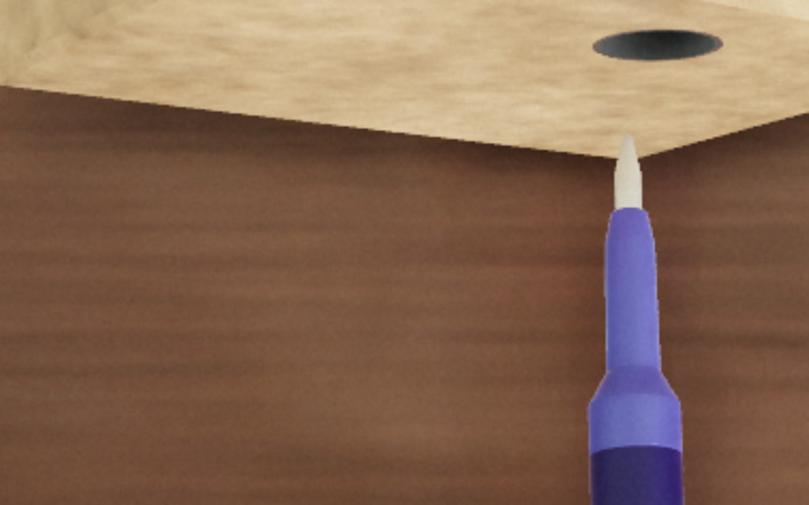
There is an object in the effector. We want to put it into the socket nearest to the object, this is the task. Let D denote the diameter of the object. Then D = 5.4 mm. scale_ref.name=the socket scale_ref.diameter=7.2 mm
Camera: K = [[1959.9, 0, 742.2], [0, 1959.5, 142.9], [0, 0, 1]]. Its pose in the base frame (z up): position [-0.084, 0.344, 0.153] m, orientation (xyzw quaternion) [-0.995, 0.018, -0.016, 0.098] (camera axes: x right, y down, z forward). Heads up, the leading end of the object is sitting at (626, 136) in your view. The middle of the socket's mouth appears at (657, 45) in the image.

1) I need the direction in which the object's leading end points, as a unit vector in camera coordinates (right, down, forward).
[-0.05, -0.93, 0.38]

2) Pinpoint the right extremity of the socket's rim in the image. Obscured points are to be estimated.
(716, 44)

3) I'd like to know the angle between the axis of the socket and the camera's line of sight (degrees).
76°

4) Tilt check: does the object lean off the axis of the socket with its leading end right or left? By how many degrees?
0°

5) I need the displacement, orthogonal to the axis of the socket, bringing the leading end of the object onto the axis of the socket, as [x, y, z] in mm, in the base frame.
[2.1, 0.0, 2.6]

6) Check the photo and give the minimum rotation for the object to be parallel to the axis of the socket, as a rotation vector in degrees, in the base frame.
[11, 0, 0]

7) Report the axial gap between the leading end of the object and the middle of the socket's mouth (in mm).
5 mm

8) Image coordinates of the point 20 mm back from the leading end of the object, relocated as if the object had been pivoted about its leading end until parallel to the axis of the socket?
(635, 465)

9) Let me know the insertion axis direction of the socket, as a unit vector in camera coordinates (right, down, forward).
[-0.04, -0.98, 0.19]

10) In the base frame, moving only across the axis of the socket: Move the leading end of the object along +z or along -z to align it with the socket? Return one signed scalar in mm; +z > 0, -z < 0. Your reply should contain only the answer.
+3

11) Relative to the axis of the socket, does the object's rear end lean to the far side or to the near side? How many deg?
Near side, 11°

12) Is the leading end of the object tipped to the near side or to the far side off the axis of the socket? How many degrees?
Far side, 11°

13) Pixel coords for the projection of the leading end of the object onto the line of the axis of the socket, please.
(660, 126)

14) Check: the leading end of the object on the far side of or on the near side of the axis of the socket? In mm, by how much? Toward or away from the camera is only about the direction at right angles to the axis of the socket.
Far side, 3 mm

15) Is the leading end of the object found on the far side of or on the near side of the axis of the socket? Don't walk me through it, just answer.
Far side

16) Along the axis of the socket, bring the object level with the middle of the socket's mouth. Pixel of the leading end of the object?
(624, 57)

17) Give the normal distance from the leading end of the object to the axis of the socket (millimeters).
3 mm
